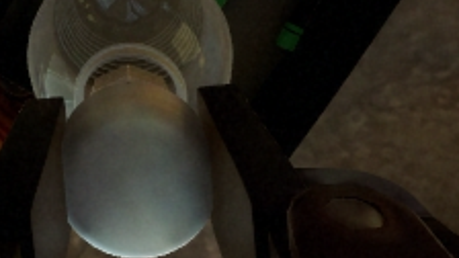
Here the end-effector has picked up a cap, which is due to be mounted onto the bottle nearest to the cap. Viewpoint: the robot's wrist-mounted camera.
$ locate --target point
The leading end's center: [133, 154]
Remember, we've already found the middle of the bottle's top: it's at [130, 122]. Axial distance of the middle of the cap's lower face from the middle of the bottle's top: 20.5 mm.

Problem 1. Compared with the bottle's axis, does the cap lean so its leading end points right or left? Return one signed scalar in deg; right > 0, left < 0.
-1
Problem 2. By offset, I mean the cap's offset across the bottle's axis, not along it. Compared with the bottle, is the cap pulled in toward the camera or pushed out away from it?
Pulled in
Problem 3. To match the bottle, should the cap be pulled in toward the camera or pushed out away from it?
Pushed out
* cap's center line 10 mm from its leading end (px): [136, 183]
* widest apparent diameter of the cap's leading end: 151 px
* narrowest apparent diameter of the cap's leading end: 142 px
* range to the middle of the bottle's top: 11.7 cm
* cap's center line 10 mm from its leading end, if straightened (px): [135, 184]
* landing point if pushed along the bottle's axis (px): [131, 109]
